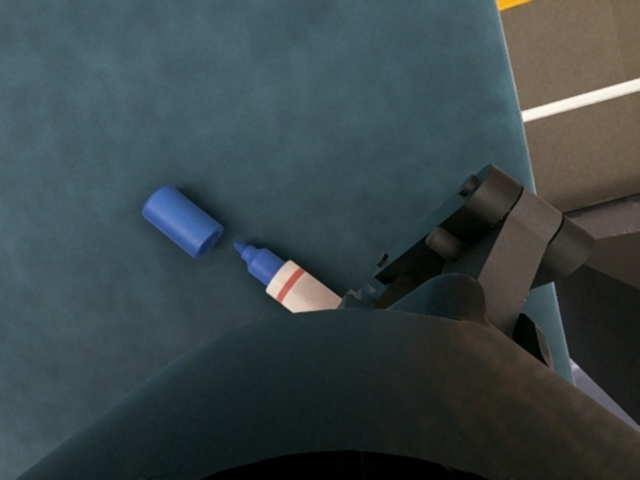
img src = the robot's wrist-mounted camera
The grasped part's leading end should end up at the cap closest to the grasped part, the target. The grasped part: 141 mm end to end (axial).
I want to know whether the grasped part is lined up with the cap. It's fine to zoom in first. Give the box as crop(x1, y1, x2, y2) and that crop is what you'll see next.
crop(160, 180, 290, 310)
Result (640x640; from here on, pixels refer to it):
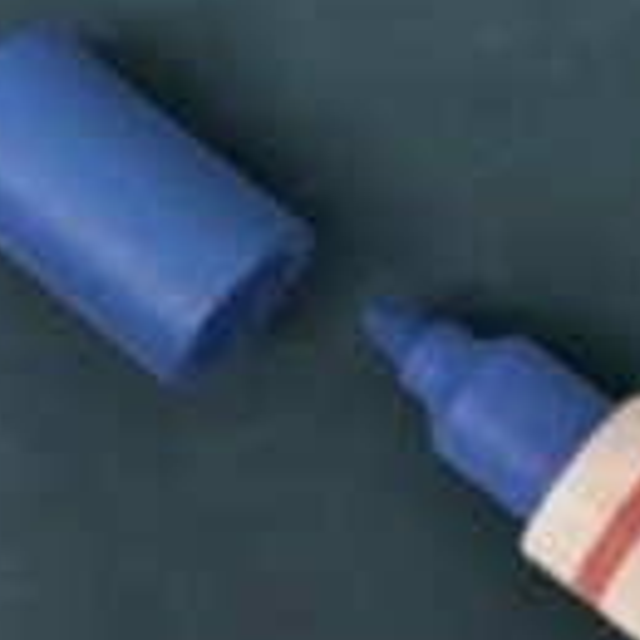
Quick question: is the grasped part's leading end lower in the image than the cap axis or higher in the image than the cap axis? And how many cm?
0.73 cm higher
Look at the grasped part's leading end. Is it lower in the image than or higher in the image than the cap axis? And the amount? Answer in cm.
0.73 cm higher
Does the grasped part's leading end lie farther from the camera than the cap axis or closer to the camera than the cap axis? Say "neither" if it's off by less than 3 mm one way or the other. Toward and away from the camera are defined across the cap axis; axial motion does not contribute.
neither
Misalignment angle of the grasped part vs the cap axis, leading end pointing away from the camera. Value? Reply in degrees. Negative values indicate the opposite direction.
7
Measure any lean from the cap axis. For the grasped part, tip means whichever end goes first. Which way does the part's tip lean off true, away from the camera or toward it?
Away
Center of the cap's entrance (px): [244, 310]
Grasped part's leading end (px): [368, 308]
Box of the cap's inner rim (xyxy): [191, 251, 295, 369]
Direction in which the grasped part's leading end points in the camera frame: [-0.80, -0.59, 0.13]
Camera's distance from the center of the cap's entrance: 18.4 cm
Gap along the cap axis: 0.83 cm
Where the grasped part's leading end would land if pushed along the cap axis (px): [299, 252]
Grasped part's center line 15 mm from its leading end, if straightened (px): [493, 408]
